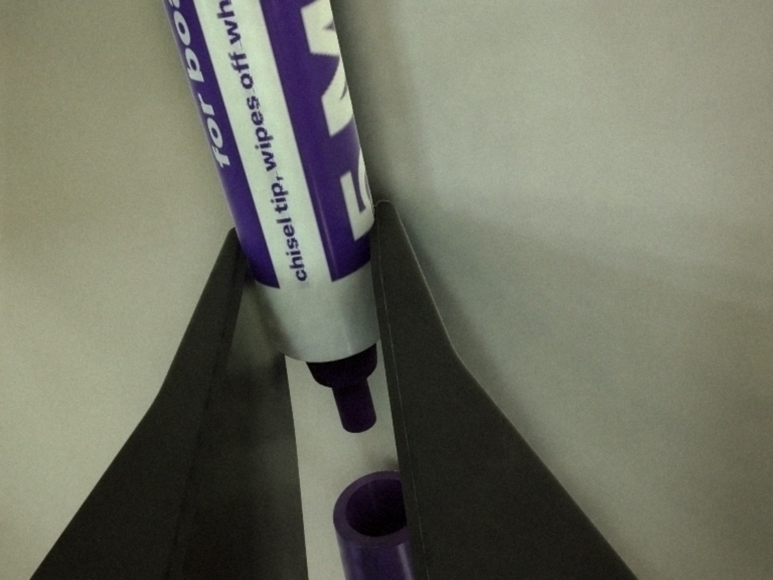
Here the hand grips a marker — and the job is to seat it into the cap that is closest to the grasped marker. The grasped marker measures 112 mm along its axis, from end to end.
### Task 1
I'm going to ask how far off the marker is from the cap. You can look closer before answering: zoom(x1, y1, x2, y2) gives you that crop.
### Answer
zoom(190, 200, 560, 570)
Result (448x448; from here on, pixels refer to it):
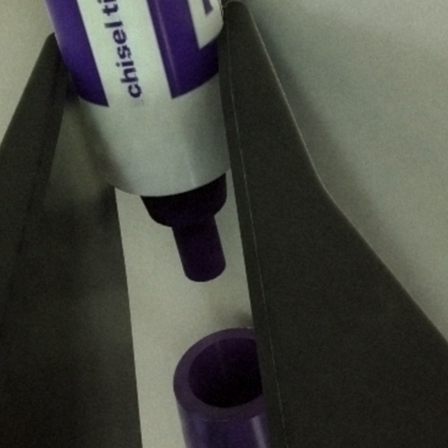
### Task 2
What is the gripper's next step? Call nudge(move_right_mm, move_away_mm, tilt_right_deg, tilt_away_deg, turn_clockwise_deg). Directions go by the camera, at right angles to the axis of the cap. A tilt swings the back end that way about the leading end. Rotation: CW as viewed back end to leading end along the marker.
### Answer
nudge(-0.2, 0.0, 0, -1, 0)
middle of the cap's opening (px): x=231, y=371
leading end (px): x=208, y=279
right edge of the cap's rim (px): x=274, y=358
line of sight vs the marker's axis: 48 degrees
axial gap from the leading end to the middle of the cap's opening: 1.60 cm
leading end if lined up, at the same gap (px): x=206, y=280
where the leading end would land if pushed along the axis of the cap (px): x=232, y=370
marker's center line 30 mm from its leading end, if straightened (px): x=150, y=65
